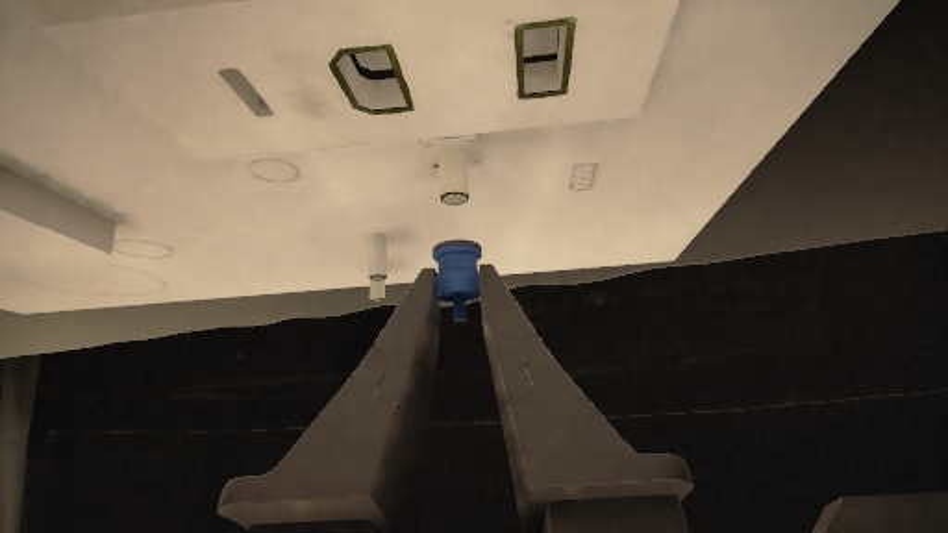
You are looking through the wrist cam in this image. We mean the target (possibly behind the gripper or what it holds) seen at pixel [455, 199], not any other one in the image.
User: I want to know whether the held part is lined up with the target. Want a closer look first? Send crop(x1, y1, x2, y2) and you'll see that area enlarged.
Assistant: crop(360, 180, 550, 370)
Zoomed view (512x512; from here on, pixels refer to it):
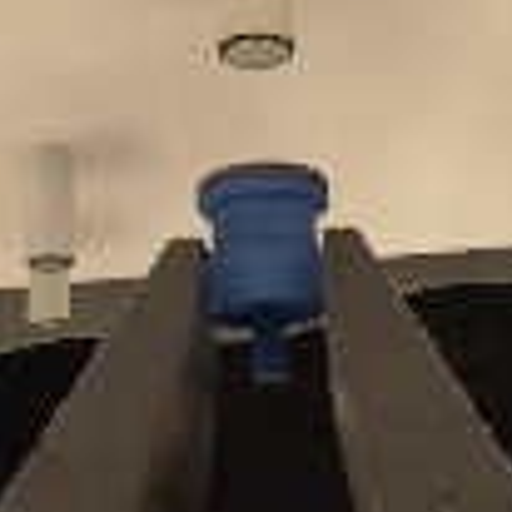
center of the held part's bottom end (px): (262, 182)
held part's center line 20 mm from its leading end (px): (269, 356)
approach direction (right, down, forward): [-0.05, -0.95, 0.30]
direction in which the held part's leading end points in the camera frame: [-0.05, -0.95, 0.31]
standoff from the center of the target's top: 1.22 cm
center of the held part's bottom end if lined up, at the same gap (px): (262, 158)
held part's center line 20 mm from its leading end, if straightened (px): (270, 357)
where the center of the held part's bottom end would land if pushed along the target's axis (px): (257, 81)

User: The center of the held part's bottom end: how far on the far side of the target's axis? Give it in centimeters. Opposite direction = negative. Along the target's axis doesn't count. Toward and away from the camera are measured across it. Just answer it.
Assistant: 0.73

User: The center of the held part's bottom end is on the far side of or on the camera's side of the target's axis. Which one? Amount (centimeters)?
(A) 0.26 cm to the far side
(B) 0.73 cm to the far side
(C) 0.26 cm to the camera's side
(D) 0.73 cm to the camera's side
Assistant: B
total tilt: 1°
